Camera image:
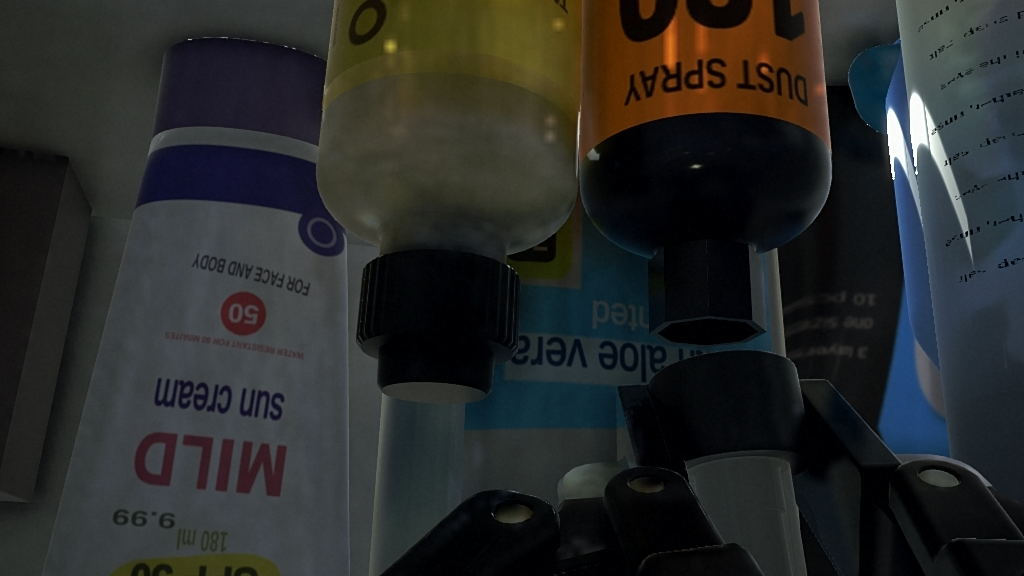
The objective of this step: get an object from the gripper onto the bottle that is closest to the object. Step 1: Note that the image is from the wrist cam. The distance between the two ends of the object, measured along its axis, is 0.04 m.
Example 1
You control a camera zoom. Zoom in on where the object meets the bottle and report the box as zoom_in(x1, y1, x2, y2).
zoom_in(530, 256, 850, 576)
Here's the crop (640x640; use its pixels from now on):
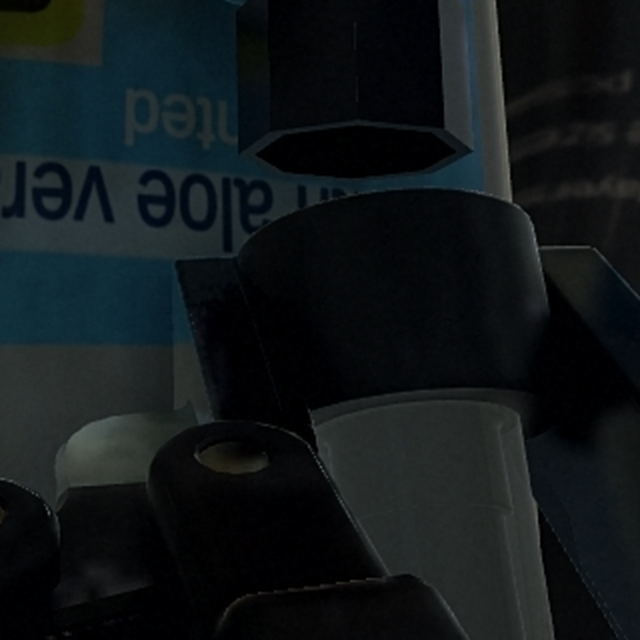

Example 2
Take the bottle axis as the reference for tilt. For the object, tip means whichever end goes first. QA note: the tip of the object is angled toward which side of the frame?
Left

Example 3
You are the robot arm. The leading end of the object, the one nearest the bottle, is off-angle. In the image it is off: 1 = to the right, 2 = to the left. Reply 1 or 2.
2

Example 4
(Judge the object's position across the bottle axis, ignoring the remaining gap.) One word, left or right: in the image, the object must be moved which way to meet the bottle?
left

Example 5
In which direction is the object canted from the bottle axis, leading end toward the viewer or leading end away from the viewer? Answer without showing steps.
Away

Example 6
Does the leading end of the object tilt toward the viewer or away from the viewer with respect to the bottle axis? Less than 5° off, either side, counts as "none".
Away
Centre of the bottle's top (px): (354, 153)
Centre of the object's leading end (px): (381, 241)
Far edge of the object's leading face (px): (384, 289)
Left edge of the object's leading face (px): (235, 258)
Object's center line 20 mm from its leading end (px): (417, 463)
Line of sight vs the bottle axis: 74°
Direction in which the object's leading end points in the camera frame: [-0.04, -0.89, 0.46]
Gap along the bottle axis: 8 mm
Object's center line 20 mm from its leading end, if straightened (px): (391, 470)
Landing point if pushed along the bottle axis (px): (377, 153)
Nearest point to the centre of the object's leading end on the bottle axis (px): (358, 241)
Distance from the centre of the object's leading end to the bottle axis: 2 mm
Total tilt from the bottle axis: 10°
